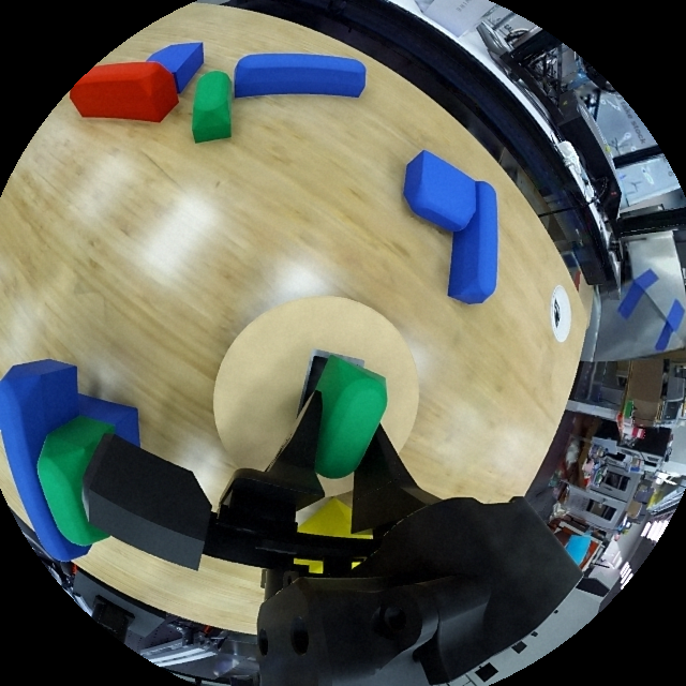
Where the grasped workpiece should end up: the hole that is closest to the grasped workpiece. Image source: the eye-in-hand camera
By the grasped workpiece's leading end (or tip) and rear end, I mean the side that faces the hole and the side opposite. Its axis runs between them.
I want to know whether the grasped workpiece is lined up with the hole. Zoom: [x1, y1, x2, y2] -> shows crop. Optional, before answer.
[240, 310, 420, 490]
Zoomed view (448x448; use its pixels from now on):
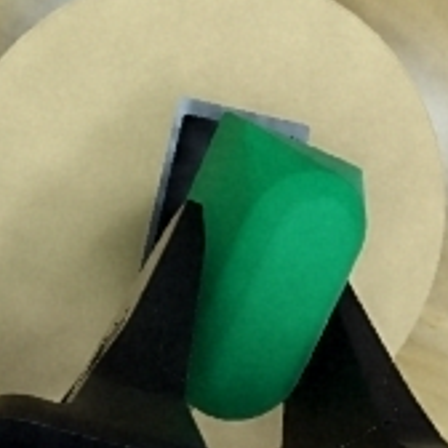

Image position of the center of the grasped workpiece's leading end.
(230, 247)

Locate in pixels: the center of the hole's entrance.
(215, 245)

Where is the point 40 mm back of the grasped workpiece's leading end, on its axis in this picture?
(282, 312)

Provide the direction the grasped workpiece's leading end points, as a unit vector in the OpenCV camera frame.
[-0.29, -0.09, 0.95]

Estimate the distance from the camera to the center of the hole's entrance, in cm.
17.2 cm

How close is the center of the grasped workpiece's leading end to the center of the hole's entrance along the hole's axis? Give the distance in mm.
8 mm

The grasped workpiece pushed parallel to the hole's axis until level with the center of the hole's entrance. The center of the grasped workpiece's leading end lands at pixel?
(221, 238)

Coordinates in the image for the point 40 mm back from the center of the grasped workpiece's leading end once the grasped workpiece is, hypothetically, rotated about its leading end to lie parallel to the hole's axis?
(287, 306)

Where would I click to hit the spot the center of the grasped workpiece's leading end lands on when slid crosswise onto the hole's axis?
(224, 255)

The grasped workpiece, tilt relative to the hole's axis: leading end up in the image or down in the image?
Up

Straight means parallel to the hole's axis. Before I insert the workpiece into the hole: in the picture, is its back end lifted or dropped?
Dropped

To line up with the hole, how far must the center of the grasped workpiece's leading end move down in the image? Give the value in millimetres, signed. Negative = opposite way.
+2

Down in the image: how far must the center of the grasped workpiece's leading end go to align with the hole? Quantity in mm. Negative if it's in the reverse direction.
+2

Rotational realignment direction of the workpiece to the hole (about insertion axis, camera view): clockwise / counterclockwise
counterclockwise

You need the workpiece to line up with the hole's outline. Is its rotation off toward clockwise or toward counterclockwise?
It's off toward clockwise.
